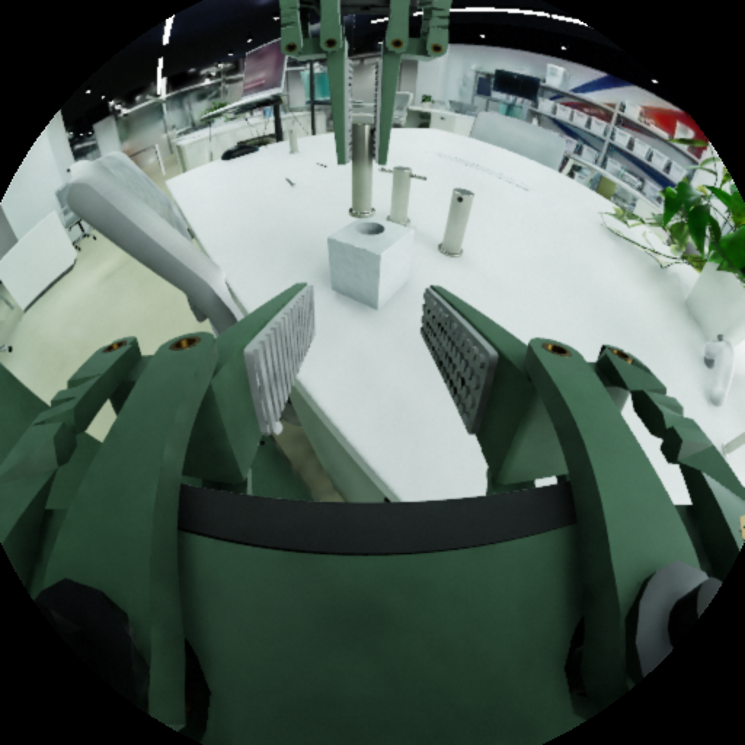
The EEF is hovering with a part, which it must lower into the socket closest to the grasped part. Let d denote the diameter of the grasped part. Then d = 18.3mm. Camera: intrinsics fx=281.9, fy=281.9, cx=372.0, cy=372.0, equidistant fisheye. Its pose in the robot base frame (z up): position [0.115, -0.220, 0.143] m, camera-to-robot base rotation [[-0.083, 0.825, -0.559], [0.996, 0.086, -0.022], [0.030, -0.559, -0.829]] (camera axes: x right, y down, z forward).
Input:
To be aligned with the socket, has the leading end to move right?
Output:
yes
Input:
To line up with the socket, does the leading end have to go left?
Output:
no
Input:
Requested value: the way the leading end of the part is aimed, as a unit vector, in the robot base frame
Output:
[0.06, 0.01, -1.00]
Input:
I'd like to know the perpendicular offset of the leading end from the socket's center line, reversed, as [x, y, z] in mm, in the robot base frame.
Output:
[-2.5, 5.7, 0.0]
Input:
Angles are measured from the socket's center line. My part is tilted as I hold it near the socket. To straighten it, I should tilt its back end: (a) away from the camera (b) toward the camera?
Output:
b
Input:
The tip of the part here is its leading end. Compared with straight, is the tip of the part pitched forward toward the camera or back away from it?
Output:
The tip is pitched forward toward the camera.
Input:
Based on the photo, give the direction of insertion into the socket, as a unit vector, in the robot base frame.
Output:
[0.00, 0.00, -1.00]
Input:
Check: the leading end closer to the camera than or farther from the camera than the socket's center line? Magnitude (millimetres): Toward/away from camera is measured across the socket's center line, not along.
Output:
Can't tell exactly from this view: probably between 7 mm closer and 4 mm farther. I'd look again from closer, or from another side.
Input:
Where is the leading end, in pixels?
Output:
(361, 214)
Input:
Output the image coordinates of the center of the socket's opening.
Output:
(369, 228)
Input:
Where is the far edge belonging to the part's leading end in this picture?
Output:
(362, 209)
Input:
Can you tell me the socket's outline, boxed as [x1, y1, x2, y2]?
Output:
[355, 222, 384, 235]
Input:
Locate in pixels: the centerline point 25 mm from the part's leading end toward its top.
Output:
(362, 180)
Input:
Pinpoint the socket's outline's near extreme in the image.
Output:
(370, 235)
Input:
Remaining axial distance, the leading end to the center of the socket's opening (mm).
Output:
12 mm
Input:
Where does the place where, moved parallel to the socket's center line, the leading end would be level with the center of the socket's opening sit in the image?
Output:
(361, 229)
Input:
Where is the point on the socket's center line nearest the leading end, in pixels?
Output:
(370, 213)
